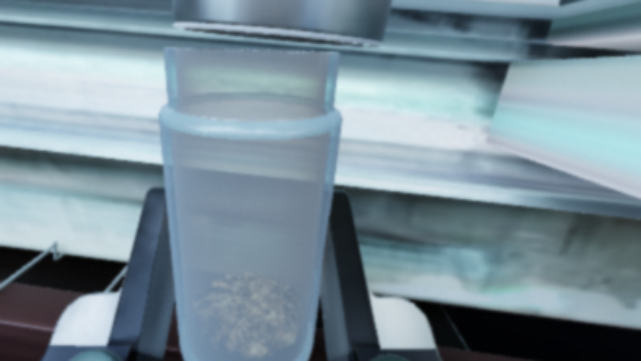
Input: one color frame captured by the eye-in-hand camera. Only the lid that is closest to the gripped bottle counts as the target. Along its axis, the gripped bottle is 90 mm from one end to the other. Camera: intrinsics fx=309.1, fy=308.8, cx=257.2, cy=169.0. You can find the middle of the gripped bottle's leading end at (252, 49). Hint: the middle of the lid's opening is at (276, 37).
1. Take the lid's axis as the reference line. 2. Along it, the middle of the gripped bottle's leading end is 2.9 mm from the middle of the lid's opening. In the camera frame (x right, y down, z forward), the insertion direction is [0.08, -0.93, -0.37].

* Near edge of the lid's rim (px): (281, 33)
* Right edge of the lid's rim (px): (367, 45)
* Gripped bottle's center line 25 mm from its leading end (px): (250, 155)
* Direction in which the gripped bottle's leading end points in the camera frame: [0.02, -0.93, -0.36]
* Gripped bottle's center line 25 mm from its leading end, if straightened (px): (244, 154)
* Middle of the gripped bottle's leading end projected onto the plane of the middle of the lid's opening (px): (253, 35)
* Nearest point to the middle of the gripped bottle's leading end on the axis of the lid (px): (275, 51)

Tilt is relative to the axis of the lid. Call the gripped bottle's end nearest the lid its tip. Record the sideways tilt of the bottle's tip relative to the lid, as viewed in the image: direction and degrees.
Left, 3°

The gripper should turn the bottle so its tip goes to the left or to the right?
So the tip goes to the right.

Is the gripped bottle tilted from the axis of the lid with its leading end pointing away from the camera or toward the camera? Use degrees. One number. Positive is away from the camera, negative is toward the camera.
0

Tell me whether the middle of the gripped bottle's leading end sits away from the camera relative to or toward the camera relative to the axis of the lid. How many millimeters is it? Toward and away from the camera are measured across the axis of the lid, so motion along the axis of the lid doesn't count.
Hard to tell from this view: probably between 22.0 mm toward and 7.0 mm away. A closer look or another angle would help.

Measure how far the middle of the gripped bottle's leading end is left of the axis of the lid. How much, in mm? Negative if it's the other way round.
5.2

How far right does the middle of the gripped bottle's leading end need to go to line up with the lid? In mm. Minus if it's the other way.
5.2
